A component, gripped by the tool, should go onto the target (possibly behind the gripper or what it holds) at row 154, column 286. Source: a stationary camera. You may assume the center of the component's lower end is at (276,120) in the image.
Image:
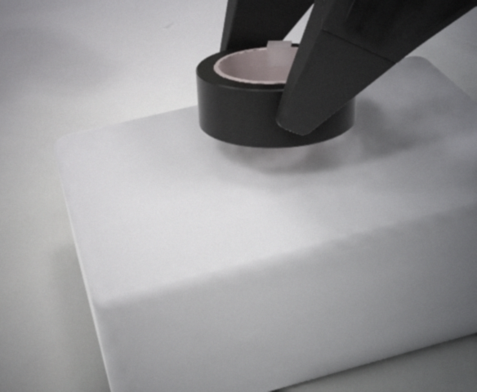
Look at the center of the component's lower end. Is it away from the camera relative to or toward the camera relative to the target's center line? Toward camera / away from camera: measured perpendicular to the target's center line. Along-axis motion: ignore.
away

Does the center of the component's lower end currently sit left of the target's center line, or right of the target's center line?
left

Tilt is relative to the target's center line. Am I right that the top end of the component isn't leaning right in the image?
No

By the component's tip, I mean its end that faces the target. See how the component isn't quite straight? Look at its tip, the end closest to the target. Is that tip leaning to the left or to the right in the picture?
Left

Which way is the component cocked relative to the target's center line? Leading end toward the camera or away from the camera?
toward

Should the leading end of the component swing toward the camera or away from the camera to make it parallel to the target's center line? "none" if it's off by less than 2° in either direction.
away

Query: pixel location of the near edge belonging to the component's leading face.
(279,149)

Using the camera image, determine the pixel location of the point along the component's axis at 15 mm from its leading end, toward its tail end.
(275,78)

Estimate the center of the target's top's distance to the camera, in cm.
31.6 cm

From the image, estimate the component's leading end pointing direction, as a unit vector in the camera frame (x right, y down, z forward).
[0.05, 0.91, 0.42]

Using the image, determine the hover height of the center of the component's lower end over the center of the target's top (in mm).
10.2 mm

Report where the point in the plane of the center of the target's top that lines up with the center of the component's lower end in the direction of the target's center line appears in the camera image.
(279,145)

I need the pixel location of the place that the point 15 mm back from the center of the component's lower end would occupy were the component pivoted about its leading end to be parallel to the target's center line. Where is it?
(273,81)
